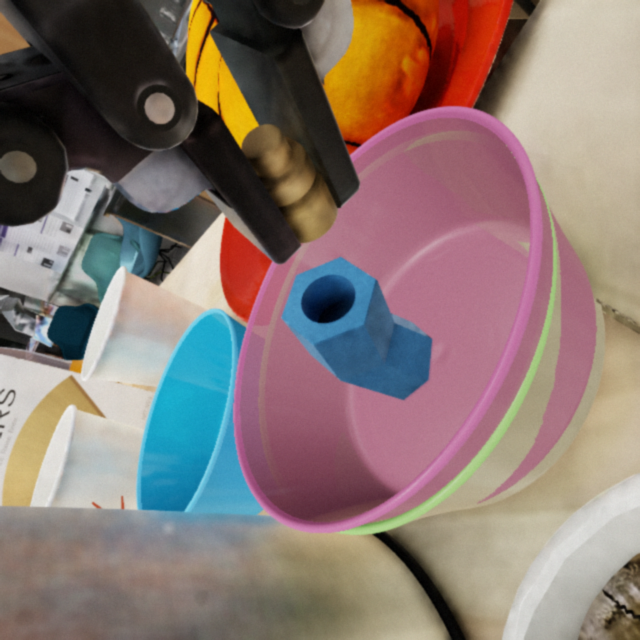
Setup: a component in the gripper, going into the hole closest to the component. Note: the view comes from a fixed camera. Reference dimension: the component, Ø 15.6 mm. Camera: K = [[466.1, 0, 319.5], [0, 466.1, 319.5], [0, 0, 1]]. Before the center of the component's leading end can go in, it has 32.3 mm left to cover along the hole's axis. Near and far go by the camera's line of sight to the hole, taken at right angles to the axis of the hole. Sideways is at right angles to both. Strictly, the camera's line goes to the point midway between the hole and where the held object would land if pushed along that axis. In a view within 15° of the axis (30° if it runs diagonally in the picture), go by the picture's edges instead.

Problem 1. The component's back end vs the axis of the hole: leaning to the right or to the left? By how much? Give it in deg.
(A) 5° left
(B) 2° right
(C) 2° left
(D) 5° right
C
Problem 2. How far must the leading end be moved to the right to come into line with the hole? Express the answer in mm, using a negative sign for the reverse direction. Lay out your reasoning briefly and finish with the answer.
Leading end at [306, 216], hole at [327, 298]
Gap along the axis ≈ 32.3 mm
Pushed straight in, it lands at [346, 291]
Its miss has a component of 19.6 px to the right
Scale that way ≈ 3.47 px/mm
Offset = 19.6 / 3.47 = 5.6 mm
Final answer: -5.6
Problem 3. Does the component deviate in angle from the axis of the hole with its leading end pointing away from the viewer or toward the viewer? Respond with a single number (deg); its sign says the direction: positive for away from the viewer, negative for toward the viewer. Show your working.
Leading end at [306, 216]
20 mm back along its center line: [270, 155]
If it were straight, that would be at [271, 148]
The difference has a component of 5.5 px toward the viewer
At about 3.05 px/mm, that's 5.5 / 3.05 = 1.8 mm
Its back end leans asin(1.8 / 20) = 5° that way, so its leading end points away from the viewer
Final answer: 5
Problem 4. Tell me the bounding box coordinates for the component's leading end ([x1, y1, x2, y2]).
[276, 188, 338, 244]
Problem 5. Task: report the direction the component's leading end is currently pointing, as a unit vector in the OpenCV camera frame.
[0.33, 0.40, 0.86]
